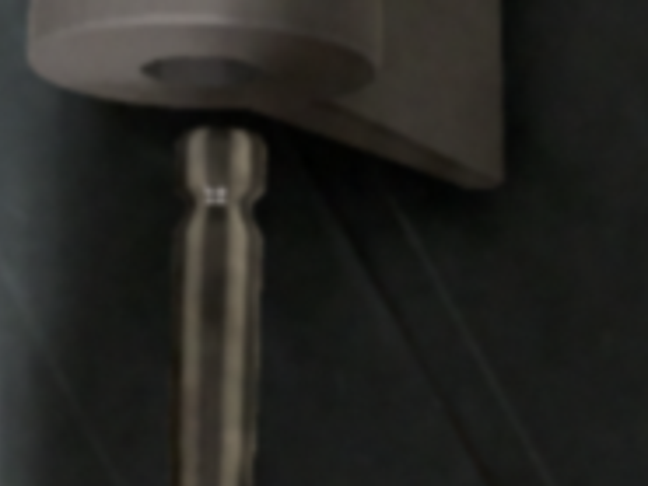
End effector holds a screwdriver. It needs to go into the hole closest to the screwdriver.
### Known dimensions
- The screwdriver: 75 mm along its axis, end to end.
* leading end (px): [220, 133]
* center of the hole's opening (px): [203, 71]
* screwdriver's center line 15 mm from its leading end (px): [215, 304]
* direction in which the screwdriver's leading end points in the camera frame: [0.03, -0.99, 0.12]
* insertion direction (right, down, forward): [0.03, -0.99, 0.16]
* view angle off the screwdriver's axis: 82 degrees
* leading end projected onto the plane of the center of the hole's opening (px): [222, 83]
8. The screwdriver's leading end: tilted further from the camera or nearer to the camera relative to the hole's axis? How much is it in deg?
3 degrees nearer
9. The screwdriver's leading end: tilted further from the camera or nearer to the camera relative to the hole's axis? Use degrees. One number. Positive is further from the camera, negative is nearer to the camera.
-3
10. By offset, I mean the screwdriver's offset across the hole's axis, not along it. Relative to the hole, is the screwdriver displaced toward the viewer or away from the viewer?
Away from the viewer
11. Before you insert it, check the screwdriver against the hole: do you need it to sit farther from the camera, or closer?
Closer
